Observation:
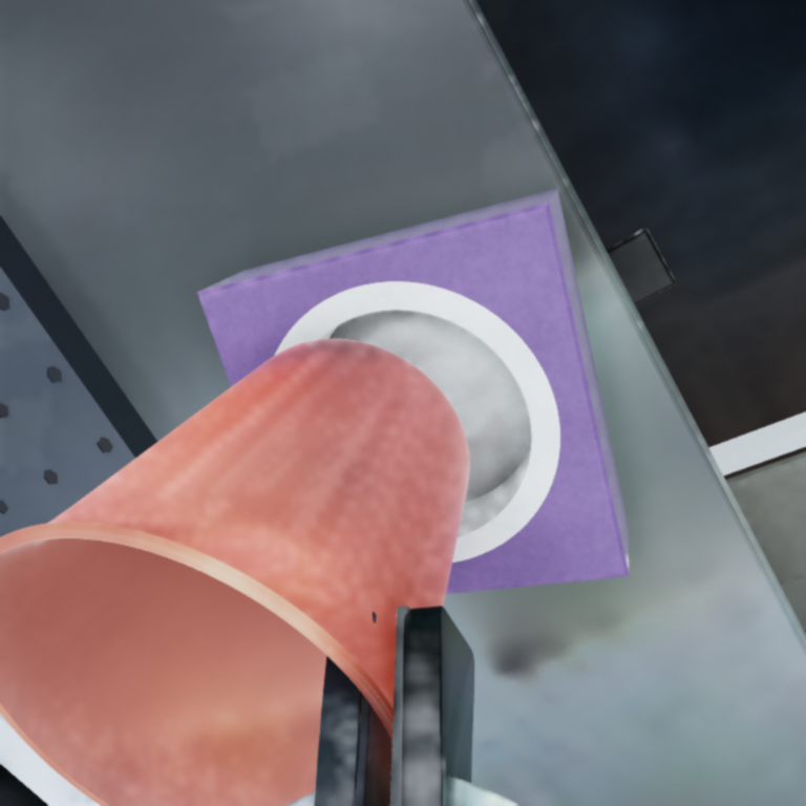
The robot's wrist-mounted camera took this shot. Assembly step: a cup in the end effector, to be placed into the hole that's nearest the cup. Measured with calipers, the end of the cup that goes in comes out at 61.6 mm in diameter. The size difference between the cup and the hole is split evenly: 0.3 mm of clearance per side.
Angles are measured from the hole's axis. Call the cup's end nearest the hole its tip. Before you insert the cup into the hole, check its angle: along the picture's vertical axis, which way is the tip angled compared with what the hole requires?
Up
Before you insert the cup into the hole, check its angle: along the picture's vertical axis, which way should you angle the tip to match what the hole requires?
Down
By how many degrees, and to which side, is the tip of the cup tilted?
4° to the right
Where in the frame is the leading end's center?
(358, 439)
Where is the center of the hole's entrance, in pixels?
(404, 432)
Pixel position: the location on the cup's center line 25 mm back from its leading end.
(318, 502)
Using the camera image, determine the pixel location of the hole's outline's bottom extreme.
(404, 541)
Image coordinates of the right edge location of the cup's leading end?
(470, 455)
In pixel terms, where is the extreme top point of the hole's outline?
(404, 310)
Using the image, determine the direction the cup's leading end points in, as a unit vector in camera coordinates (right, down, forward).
[0.30, -0.51, 0.80]
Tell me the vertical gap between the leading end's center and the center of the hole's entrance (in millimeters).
6
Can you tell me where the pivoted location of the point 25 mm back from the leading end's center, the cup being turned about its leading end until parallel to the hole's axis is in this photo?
(323, 485)
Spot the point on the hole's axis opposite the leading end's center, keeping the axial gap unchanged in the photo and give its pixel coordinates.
(398, 442)
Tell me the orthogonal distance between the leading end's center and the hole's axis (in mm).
10
